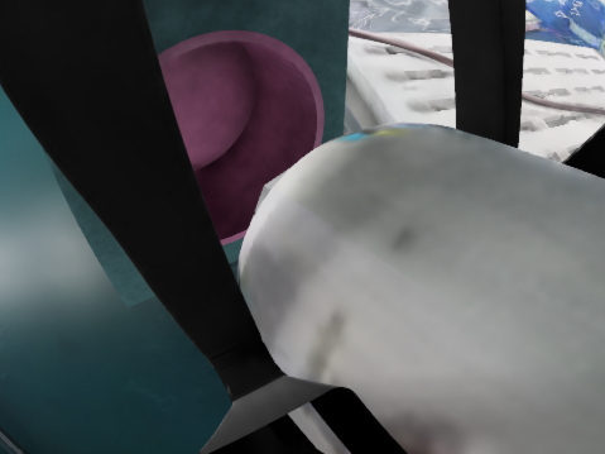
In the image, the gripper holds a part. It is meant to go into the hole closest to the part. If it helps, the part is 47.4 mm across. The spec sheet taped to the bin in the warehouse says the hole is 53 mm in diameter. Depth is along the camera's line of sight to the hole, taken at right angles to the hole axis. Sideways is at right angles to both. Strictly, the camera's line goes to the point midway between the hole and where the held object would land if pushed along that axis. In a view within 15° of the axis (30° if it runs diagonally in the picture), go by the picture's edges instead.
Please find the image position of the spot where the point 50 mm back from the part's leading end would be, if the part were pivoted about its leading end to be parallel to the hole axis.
(505, 409)

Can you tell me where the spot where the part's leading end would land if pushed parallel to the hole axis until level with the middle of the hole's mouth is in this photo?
(244, 155)

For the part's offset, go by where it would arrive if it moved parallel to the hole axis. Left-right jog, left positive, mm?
3.3 mm

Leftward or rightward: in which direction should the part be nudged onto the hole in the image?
Leftward

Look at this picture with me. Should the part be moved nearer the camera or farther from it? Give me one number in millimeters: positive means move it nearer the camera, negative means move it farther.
+4.2 mm

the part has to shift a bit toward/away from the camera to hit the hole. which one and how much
toward, 4.2 mm

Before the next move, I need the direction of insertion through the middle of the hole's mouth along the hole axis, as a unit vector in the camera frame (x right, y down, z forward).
[-0.56, -0.46, 0.69]

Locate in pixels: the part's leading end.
(300, 214)

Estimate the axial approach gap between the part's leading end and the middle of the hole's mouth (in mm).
24.1 mm

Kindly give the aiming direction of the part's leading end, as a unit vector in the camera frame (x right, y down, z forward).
[-0.57, -0.28, 0.77]

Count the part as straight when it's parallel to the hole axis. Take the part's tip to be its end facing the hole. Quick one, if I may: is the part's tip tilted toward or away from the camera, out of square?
Away

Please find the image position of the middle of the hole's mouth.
(224, 154)

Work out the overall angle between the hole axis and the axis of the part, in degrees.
11°
